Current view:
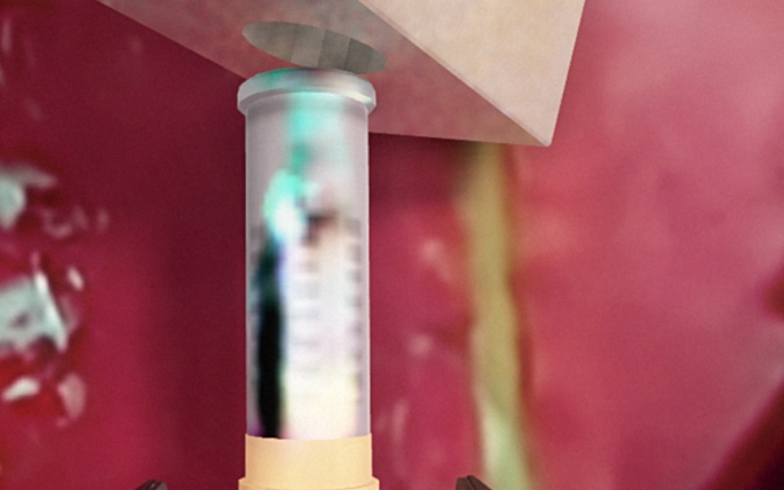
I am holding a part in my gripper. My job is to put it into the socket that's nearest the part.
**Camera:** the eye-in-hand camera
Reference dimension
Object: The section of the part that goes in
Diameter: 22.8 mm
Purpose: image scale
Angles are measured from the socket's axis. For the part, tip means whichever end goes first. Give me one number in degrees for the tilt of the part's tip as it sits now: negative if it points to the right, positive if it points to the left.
+13°

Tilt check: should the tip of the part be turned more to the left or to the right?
right

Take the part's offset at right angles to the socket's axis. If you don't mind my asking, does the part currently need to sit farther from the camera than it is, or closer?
closer

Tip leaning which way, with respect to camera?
Away from the camera.

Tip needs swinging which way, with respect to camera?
Toward the camera.

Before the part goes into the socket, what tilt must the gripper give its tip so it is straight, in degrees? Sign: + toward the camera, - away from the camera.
+5°
